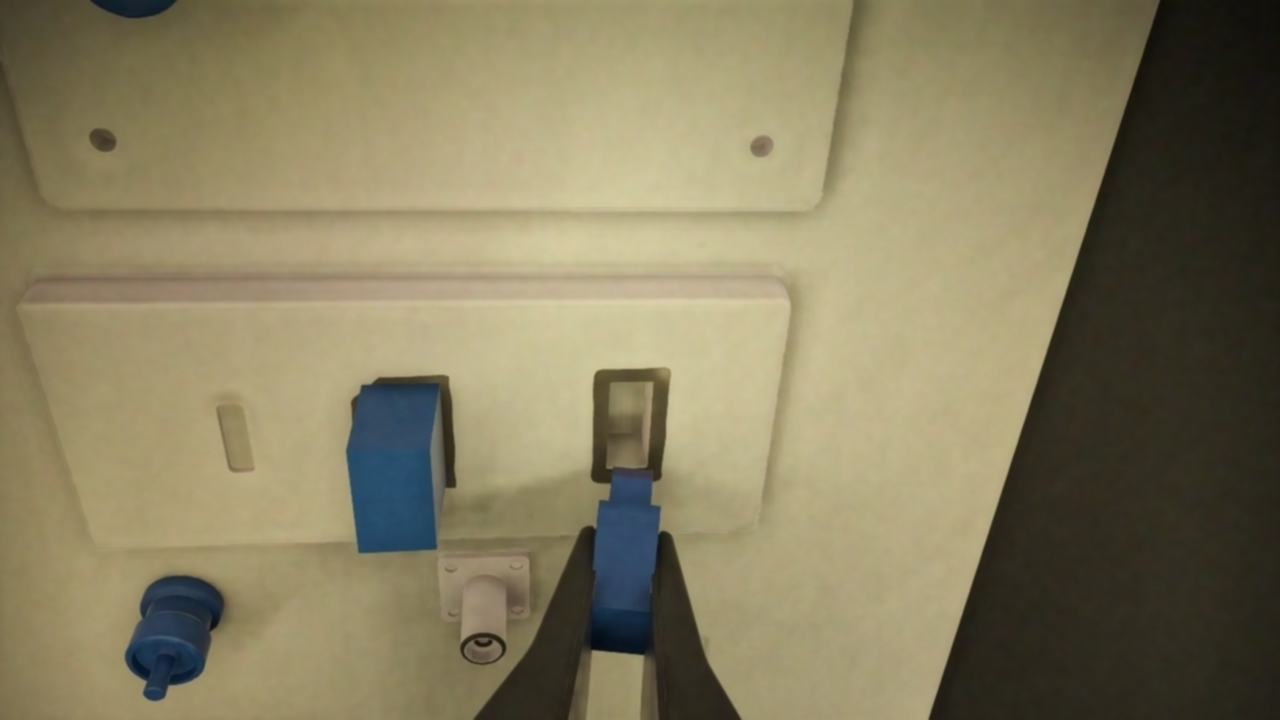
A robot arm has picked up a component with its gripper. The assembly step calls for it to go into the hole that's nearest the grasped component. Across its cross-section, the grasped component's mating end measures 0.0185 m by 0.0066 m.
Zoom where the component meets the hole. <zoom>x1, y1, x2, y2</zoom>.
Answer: <zoom>410, 320, 810, 720</zoom>
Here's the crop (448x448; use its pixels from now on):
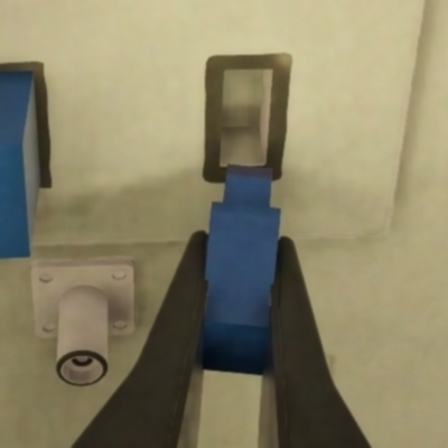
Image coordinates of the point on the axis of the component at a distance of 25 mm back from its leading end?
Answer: (232, 343)
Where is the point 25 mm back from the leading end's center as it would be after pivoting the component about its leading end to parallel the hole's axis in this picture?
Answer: (262, 342)
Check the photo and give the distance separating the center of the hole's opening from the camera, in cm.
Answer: 18.2 cm
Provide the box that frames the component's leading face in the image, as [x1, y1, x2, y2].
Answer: [219, 163, 272, 258]
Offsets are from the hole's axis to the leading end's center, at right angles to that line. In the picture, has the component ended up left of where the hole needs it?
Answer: Yes
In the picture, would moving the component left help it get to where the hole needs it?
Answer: No
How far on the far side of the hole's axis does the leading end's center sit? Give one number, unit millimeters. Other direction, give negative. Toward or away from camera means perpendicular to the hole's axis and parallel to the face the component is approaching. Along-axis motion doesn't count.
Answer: 9.6
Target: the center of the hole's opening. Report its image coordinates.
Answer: (245, 121)
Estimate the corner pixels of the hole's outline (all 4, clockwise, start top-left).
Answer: (223, 69), (274, 68), (266, 169), (218, 171)
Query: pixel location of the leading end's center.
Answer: (245, 212)
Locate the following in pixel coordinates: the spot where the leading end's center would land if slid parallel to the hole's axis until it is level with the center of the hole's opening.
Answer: (239, 170)
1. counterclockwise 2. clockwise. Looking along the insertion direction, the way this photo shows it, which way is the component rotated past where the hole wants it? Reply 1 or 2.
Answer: 2
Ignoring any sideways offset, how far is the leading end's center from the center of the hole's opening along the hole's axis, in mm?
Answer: 9.5 mm
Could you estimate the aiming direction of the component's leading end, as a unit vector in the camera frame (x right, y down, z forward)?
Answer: [0.06, -0.58, 0.81]
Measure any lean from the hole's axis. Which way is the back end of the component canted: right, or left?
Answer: It's canted left.
